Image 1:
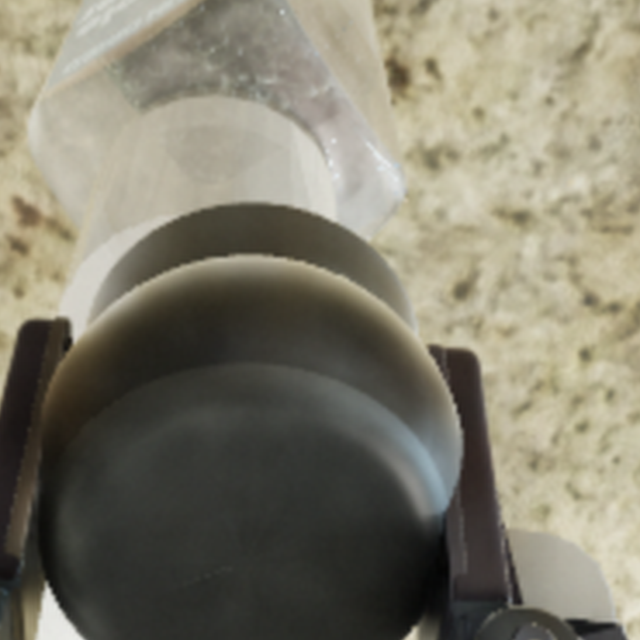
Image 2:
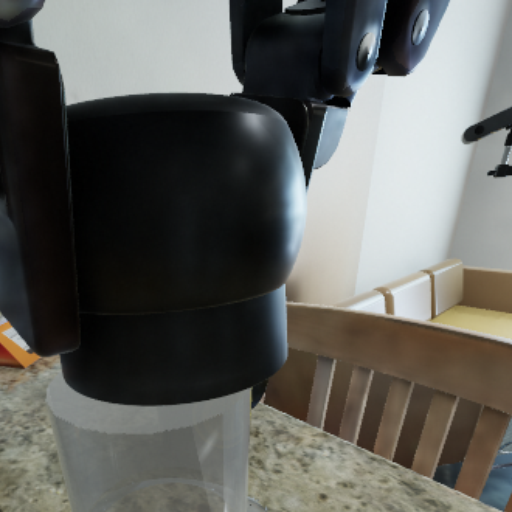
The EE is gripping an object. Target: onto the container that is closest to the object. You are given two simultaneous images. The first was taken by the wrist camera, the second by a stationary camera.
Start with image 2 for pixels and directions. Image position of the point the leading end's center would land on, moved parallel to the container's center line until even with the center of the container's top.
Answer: (177, 366)

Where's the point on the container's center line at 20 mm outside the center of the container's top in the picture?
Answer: (141, 281)

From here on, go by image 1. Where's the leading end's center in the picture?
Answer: (252, 353)

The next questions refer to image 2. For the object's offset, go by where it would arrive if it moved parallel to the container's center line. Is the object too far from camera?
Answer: Yes

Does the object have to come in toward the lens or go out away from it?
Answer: in

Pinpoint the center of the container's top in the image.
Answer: (150, 377)

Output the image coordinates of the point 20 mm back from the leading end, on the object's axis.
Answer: (166, 261)

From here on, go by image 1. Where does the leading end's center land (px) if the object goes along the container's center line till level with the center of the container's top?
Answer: (253, 342)

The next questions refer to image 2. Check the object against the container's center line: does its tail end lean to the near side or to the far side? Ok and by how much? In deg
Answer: Far side, 3°

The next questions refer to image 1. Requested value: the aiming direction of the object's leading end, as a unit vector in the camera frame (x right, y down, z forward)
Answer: [-0.04, -0.37, 0.93]

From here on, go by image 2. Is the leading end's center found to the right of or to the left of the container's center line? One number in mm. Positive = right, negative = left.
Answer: 5.9

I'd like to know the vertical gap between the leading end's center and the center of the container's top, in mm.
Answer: 2.8 mm

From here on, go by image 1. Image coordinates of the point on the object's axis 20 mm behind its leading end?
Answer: (249, 436)

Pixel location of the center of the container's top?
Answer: (202, 340)

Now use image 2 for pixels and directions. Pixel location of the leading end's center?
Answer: (176, 355)

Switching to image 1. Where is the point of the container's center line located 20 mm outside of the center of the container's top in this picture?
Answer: (194, 428)

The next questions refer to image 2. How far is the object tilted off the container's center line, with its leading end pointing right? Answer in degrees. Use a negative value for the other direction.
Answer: 2

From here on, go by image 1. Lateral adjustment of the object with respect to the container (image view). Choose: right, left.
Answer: Left
